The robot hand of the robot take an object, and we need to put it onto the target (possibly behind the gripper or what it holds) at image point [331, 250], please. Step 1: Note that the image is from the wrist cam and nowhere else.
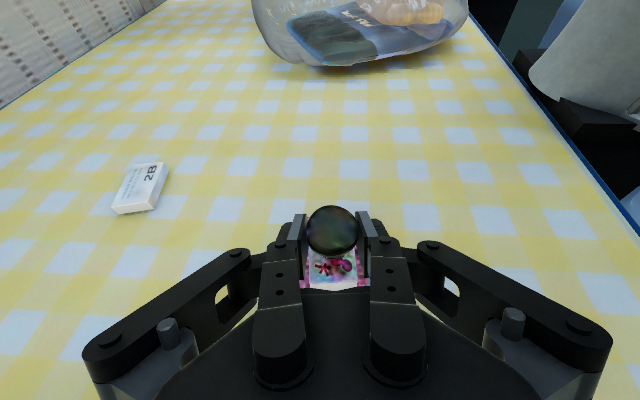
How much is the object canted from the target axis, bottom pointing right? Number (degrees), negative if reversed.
0
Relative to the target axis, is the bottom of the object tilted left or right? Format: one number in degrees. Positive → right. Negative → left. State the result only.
0
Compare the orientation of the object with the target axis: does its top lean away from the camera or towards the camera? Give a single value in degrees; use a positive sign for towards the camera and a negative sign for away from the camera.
+11
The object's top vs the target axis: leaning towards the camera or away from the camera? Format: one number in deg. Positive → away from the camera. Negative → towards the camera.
-11
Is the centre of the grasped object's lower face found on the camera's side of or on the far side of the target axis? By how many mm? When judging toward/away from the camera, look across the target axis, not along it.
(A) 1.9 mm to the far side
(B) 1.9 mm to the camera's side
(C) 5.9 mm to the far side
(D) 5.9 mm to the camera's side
A
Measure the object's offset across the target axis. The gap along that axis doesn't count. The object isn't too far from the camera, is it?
Yes, it is.
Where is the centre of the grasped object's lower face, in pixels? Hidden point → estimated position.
(331, 244)
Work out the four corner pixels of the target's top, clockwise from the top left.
(308, 225), (351, 222), (358, 280), (308, 283)
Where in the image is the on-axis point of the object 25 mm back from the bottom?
(331, 229)
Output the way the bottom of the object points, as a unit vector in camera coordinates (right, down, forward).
[0.05, 0.48, 0.88]
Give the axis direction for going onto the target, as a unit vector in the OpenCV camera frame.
[0.05, 0.63, 0.77]
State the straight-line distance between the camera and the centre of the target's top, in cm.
17.8 cm
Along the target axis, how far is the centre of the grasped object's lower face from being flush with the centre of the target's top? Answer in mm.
5.4 mm
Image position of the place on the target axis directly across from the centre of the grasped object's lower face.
(331, 246)
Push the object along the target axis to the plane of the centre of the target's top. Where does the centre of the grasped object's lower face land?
(331, 248)
